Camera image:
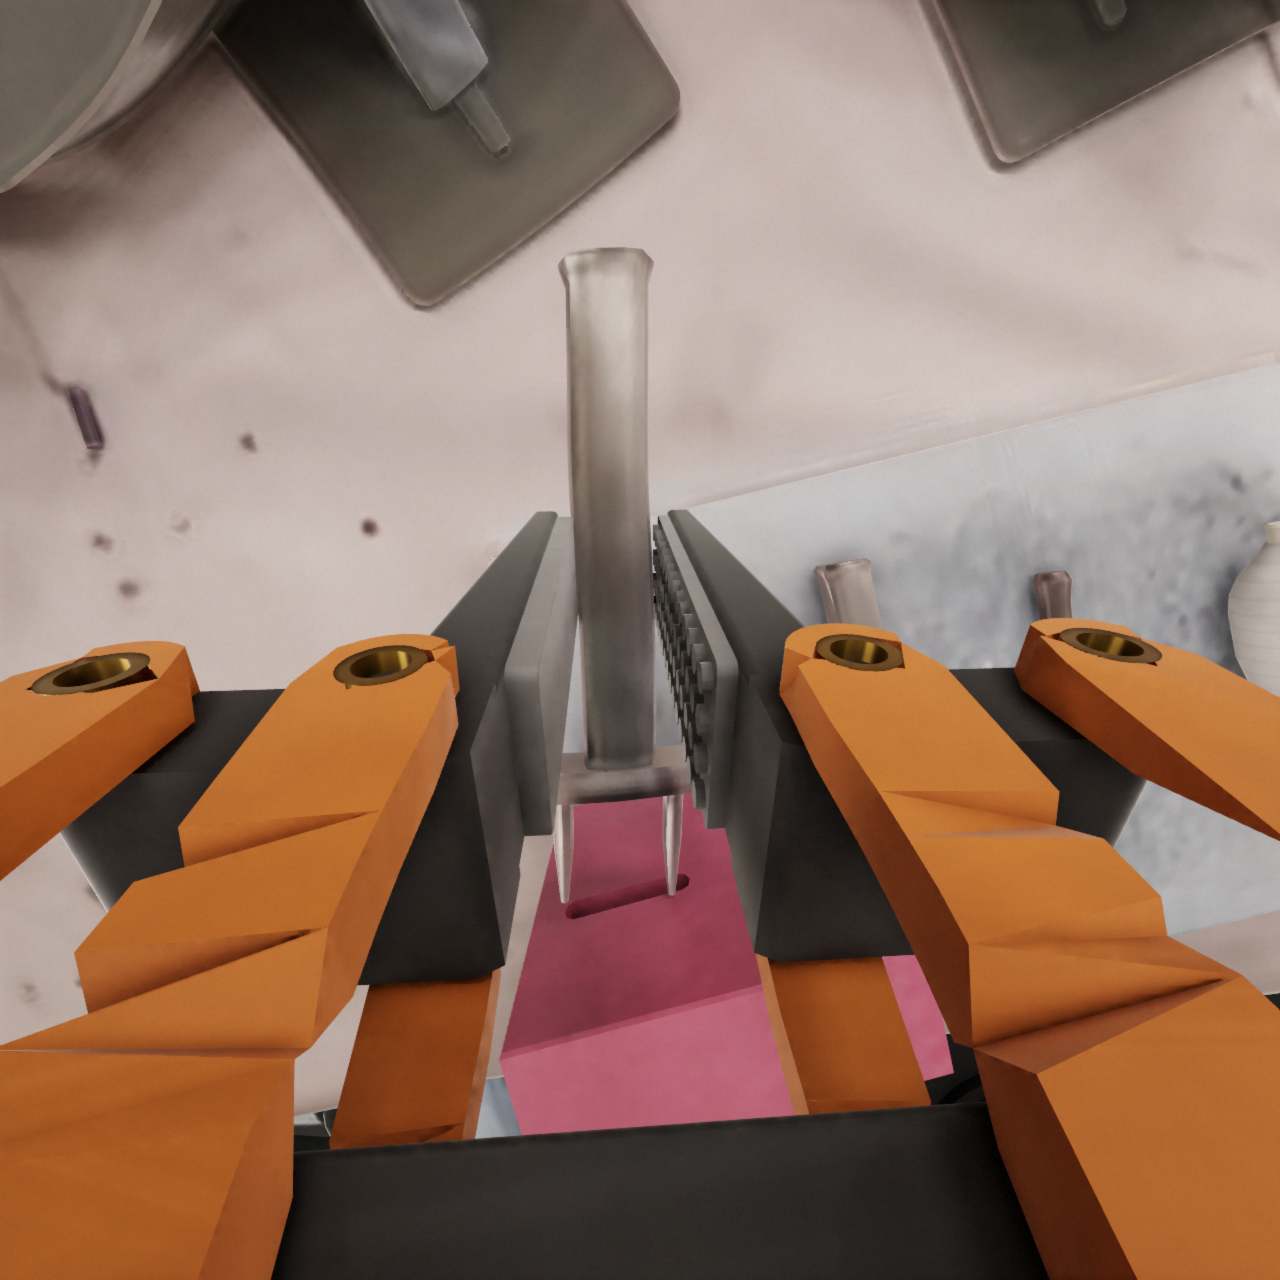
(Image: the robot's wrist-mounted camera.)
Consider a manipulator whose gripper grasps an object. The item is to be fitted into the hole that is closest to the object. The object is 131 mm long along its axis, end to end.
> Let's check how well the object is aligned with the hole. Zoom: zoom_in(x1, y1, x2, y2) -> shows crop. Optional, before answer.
zoom_in(390, 410, 1040, 1060)
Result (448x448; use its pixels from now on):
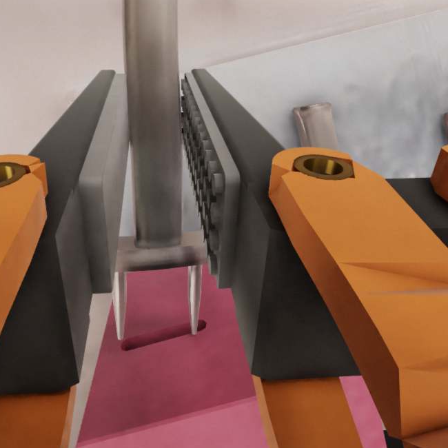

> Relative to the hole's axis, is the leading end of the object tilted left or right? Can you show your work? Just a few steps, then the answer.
Leading end at [157, 336]
50 mm back along its center line: [152, 190]
If it were straight, that would be at [118, 192]
The difference has a component of 32.7 px right
At about 3.23 px/mm, that's 32.7 / 3.23 = 10.1 mm
Its tail end leans asin(10.1 / 50) = 12° that way, so its leading end points left
So: Left

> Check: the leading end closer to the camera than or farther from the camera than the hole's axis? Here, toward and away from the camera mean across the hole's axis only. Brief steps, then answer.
Leading end at [157, 336], hole at [163, 334]
Gap along the axis ≈ 3.0 mm
Pushed straight in, it lands at [159, 344]
Its miss has a component of 7.6 px closer to the camera
Scale that way ≈ 1.65 px/mm
Offset = 7.6 / 1.65 = 4.6 mm
So: Closer

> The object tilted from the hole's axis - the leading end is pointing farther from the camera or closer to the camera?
Farther

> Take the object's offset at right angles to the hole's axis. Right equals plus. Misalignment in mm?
-2.1 mm

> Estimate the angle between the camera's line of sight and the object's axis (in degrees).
54°

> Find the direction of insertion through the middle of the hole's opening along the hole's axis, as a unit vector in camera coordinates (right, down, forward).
[0.24, 0.96, 0.11]

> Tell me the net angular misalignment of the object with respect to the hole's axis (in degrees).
14°
